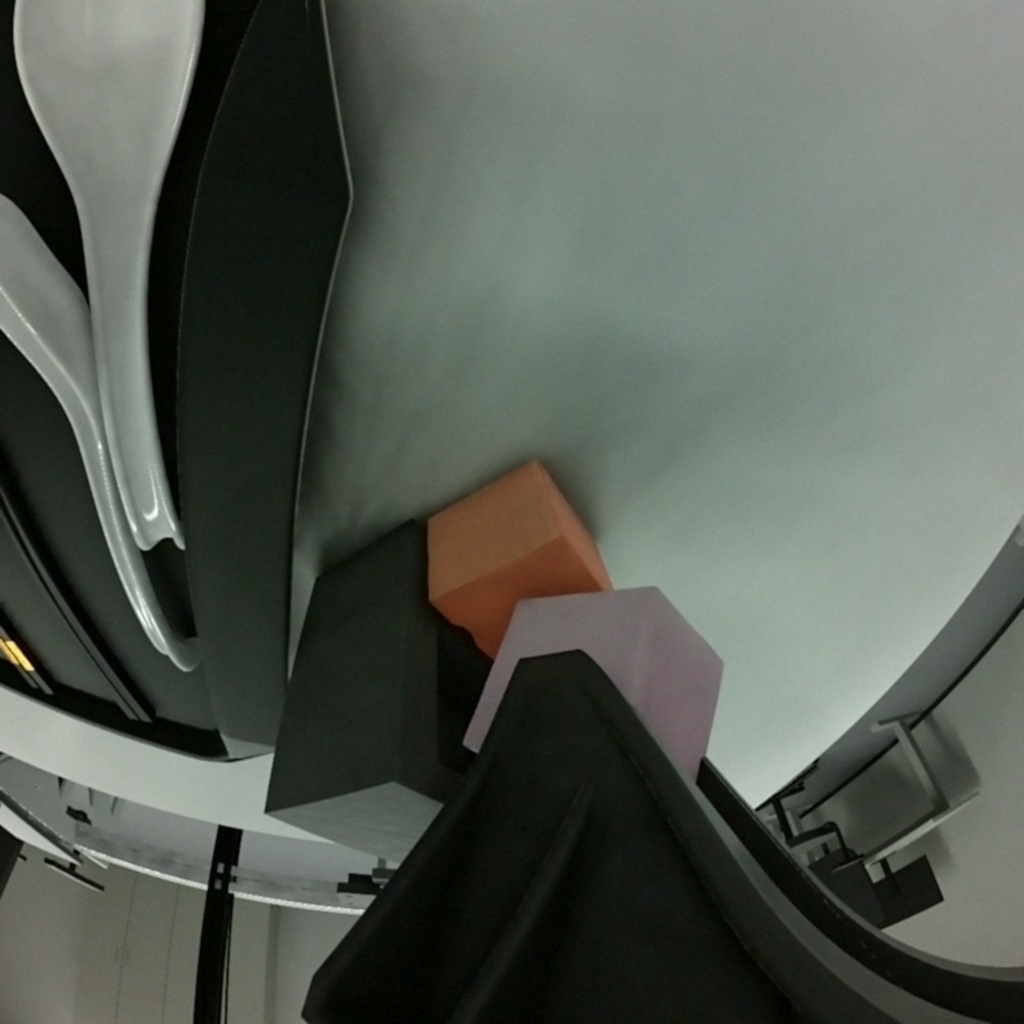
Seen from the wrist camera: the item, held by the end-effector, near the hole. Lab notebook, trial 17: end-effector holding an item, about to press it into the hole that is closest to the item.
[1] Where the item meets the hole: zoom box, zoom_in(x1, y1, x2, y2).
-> zoom_in(370, 550, 710, 890)
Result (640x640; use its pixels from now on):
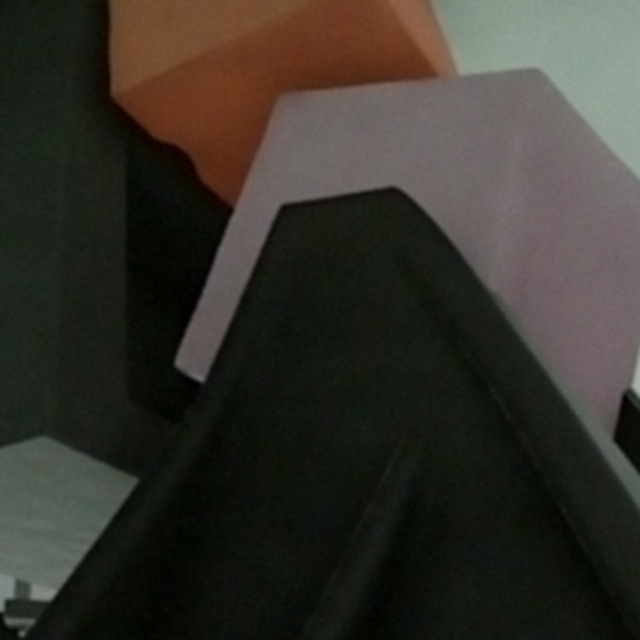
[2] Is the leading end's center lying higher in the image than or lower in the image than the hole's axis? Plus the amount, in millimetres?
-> 0 mm
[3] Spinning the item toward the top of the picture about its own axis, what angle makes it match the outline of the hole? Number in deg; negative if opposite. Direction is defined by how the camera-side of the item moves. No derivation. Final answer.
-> 1
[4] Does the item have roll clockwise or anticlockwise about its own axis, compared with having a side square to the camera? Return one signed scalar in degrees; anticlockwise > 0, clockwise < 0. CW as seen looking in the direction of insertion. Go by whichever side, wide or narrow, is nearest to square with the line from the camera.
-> -18
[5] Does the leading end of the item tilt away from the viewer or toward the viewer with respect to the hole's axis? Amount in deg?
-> Away, 26 degrees
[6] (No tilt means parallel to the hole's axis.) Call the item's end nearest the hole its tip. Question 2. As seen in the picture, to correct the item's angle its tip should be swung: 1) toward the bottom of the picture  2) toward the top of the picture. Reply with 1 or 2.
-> 1
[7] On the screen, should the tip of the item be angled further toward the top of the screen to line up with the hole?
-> No
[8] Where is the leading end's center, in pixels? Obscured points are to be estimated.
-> (323, 284)
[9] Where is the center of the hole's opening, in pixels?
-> (218, 322)
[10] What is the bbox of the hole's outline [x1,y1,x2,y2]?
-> [126, 138, 310, 489]
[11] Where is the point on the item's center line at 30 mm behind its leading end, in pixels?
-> (545, 301)
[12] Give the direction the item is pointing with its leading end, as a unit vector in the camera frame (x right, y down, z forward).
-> [-0.69, 0.18, 0.70]
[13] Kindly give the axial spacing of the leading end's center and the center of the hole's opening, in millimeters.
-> 15 mm
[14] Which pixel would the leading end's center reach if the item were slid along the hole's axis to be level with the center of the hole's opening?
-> (220, 325)
